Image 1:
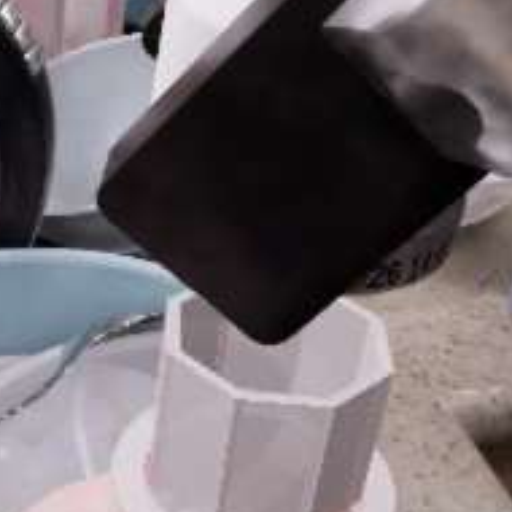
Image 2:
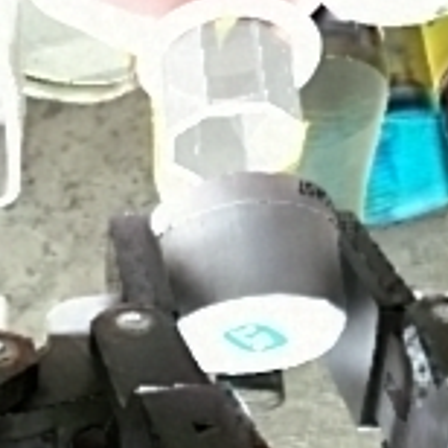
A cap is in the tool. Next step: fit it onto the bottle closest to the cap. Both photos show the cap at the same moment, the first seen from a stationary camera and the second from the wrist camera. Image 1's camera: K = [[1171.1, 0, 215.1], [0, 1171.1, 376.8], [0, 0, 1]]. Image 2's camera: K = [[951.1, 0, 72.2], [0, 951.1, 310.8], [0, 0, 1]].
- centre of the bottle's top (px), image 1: (278,334)
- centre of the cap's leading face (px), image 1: (298,210)
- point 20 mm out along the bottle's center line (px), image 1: (311,164)
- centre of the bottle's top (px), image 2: (231,147)
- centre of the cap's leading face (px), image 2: (240,221)
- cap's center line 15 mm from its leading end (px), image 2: (250,299)
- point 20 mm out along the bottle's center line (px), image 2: (242,245)
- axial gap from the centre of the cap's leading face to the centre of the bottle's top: 15 mm
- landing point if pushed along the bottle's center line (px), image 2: (231,148)
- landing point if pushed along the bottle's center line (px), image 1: (274,334)

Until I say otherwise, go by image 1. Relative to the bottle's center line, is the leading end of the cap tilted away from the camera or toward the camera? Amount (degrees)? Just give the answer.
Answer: 1° away

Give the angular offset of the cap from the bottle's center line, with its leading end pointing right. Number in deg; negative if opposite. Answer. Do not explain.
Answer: 0

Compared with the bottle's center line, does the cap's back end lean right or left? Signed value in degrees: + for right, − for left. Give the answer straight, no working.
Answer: 0

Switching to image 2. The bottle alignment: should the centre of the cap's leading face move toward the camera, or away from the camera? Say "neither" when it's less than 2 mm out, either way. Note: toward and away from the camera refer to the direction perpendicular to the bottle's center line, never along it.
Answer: neither

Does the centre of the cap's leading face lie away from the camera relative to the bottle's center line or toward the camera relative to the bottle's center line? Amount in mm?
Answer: 0 mm
